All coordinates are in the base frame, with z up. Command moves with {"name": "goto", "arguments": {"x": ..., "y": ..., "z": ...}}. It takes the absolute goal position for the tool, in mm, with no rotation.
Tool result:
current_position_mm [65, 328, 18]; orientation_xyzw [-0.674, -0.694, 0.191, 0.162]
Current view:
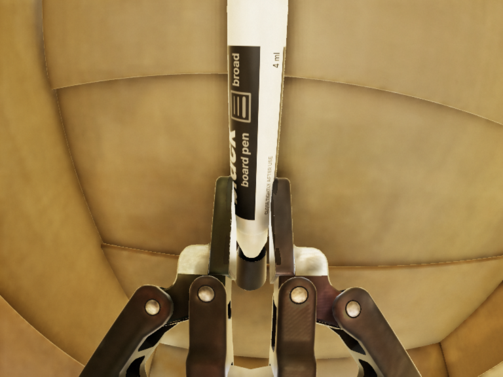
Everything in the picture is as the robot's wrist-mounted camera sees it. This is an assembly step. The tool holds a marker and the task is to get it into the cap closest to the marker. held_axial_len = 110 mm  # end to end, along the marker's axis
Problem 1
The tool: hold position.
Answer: {"name": "goto", "arguments": {"x": 65, "y": 328, "z": 18}}
